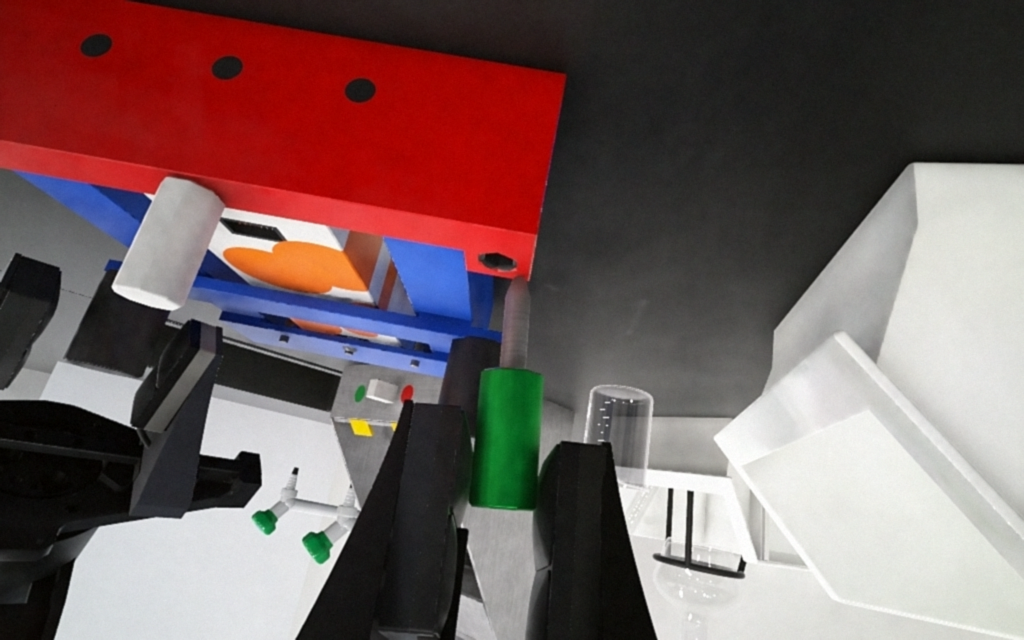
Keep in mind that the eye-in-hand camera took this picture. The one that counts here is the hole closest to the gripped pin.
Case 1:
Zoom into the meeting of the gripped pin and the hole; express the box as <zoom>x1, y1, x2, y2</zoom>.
<zoom>430, 230, 610, 410</zoom>
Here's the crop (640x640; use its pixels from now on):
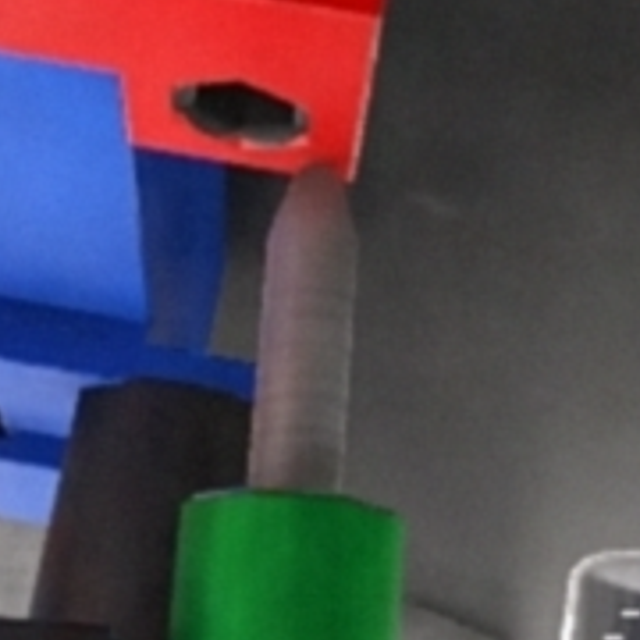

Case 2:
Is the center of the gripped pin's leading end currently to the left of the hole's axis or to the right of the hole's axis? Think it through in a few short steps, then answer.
Leading end at x=318, y=169, hole at x=239, y=116
Gap along the axis ≈ 0.6 mm
Pushed straight in, it lands at x=319, y=161
Its miss has a component of 87.6 px to the right
Scale that way ≈ 14.84 px/mm
Offset = 87.6 / 14.84 = 5.9 mm
Final answer: Right

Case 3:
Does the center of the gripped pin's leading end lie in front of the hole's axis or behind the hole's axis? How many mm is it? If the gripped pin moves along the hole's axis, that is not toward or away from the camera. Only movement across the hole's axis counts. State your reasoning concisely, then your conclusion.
Leading end at x=318, y=169, hole at x=239, y=116
Gap along the axis ≈ 0.6 mm
Pushed straight in, it lands at x=319, y=161
Its miss has a component of 28.6 px away from the viewer
Scale that way ≈ 6.11 px/mm
Offset = 28.6 / 6.11 = 4.7 mm
Final answer: 4.7 mm behind

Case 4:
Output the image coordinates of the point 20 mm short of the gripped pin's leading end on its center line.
x=296, y=451
